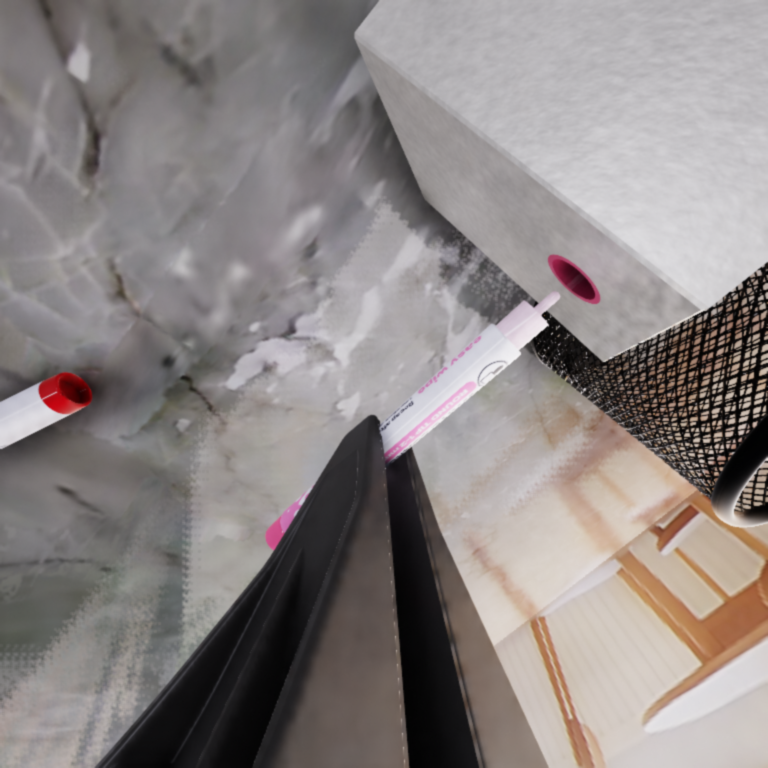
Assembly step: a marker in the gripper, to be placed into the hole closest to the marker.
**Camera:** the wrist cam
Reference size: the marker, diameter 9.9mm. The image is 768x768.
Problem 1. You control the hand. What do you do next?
Swing the marker's tail end 6° toward the viewer, pivoting on its leading end. Move the marker 2.1 mm toward the viewer. Then guide it straight in.
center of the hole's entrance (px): x=573, y=279
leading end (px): x=558, y=292
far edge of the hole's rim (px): x=566, y=285
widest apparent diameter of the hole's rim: 56 px
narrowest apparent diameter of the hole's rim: 19 px
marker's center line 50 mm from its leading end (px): x=400, y=431
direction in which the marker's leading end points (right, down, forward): [0.68, -0.65, -0.32]
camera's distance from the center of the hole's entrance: 8.8 cm
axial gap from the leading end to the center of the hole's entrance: 3.2 mm
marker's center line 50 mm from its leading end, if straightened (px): x=396, y=438
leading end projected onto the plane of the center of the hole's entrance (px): x=570, y=282
